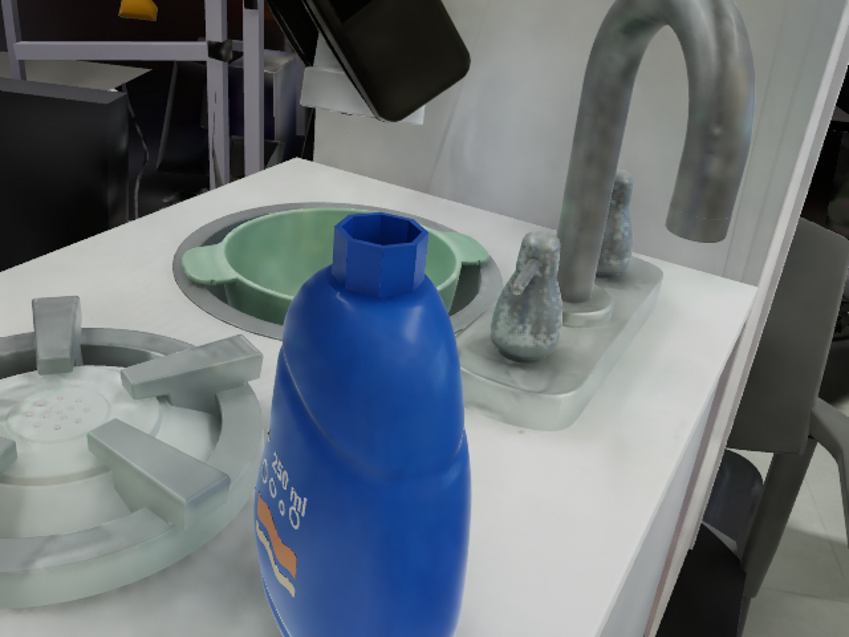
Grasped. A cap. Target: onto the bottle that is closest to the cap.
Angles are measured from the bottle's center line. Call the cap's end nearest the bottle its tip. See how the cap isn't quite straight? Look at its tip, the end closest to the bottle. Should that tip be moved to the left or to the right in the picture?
Right

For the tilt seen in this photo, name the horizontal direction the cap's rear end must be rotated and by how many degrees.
Left, 3.8°

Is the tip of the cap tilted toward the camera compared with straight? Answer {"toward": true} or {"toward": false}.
{"toward": true}

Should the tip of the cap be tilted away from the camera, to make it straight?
Yes

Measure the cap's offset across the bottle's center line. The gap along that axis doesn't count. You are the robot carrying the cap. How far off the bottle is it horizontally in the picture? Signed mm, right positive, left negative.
-5.9 mm

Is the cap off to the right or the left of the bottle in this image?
The left

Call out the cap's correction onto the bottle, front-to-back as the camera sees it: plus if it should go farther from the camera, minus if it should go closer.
-3.4 mm

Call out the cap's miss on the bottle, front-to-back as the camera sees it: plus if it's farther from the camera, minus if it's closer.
+3.4 mm
